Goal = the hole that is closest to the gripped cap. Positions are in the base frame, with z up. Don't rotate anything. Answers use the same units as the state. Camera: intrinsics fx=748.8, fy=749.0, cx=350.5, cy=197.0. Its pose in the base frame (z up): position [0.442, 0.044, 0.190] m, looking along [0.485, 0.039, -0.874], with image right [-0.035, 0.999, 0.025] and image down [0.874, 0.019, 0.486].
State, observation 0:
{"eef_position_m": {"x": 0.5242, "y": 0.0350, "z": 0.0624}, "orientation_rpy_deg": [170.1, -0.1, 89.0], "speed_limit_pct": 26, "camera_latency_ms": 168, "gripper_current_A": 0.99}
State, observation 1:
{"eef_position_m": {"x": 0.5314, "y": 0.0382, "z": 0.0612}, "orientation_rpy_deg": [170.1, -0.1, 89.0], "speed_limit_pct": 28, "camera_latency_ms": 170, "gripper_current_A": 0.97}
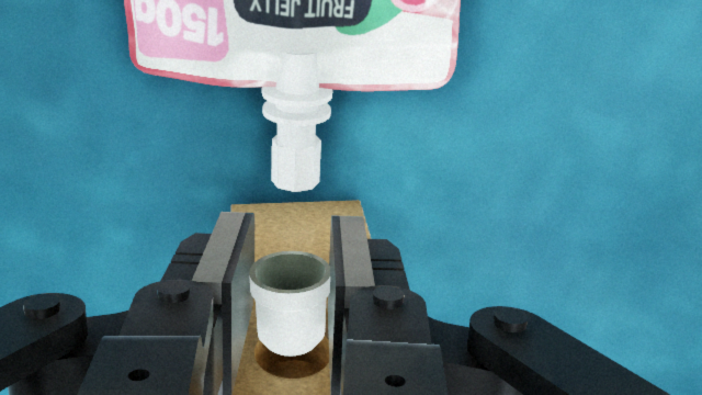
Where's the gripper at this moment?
{"x": 0.5314, "y": 0.0382, "z": 0.0612}
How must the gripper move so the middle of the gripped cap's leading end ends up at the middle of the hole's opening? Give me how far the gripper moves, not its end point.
{"x": 0.0014, "y": 0.0005, "z": 0.0023}
